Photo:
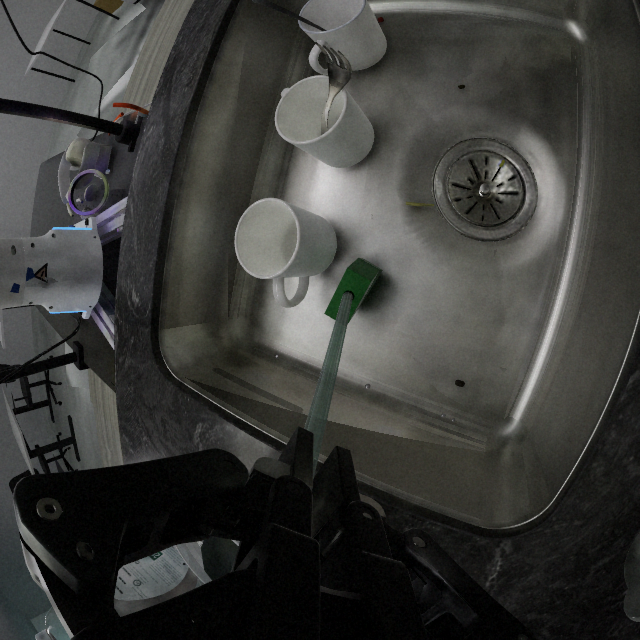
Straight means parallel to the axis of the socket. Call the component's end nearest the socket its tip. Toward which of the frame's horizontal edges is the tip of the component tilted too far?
Toward the top edge
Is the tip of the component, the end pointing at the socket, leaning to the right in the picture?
No
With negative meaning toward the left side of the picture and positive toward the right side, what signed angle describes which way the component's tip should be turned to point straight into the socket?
+11°
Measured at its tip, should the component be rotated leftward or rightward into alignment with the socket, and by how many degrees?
Rightward, 11°
